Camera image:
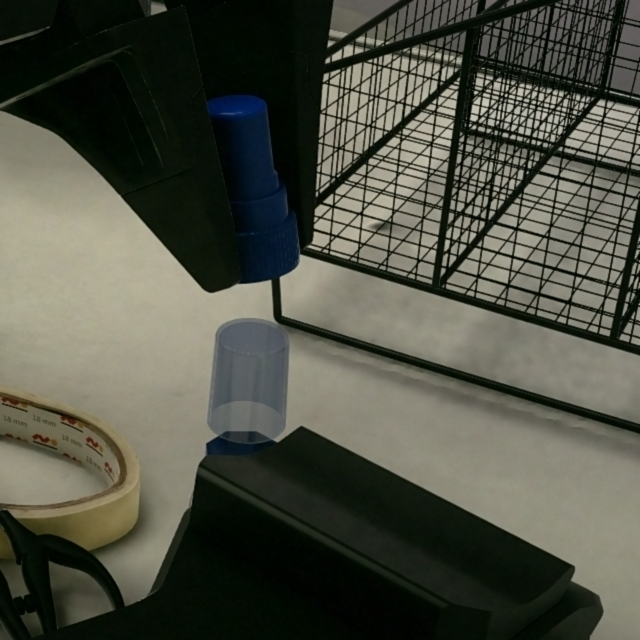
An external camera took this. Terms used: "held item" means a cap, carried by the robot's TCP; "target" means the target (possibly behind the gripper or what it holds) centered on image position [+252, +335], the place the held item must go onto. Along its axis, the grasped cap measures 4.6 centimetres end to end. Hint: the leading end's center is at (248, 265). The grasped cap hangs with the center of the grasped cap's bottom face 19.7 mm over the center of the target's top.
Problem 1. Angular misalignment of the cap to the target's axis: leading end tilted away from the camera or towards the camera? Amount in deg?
Towards, 6°

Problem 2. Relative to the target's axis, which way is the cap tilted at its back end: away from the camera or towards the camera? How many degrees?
Away, 6°

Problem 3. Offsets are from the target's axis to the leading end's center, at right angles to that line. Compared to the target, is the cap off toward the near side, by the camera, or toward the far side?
Toward the far side, 4 mm.

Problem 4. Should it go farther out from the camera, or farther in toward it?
Farther in toward the camera, 4 mm.

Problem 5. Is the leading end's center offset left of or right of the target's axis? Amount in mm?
Left, 3 mm

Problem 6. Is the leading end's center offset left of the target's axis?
Yes

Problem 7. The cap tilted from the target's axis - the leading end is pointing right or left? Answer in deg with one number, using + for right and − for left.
9
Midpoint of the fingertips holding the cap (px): (259, 270)
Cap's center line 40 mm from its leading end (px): (234, 122)
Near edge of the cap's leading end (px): (246, 285)
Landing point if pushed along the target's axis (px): (244, 327)
